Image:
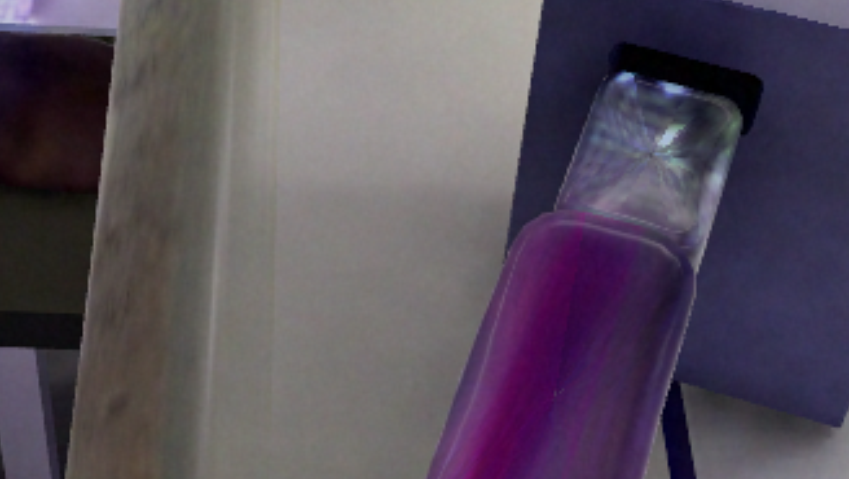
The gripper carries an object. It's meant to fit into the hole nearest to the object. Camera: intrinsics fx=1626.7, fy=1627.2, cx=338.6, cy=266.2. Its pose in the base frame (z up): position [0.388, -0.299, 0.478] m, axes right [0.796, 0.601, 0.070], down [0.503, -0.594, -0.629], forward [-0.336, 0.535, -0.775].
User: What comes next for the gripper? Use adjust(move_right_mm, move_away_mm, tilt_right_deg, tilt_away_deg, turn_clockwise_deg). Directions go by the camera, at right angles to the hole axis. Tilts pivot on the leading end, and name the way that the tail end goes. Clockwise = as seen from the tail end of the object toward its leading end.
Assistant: adjust(0.7, -1.7, 0, -7, 0)
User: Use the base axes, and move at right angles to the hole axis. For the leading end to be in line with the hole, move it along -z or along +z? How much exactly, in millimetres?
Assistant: 2 mm +z
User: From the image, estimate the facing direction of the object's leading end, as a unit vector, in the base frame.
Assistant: [-0.29, 0.95, 0.12]
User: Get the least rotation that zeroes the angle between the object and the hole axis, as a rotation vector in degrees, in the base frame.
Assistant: [-7, -2, 0]
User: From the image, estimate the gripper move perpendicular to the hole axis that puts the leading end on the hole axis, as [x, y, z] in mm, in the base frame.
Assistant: [0.6, 0.2, 1.7]
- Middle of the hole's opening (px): (680, 90)
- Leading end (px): (672, 102)
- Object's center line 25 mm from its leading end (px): (633, 219)
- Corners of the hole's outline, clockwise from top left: (612, 38), (767, 77), (748, 140), (599, 101)
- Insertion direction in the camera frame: [0.34, -0.72, 0.61]
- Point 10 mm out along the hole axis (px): (667, 130)
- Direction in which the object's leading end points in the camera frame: [0.35, -0.78, 0.51]
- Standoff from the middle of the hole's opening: 1 mm
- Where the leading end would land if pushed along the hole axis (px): (674, 96)
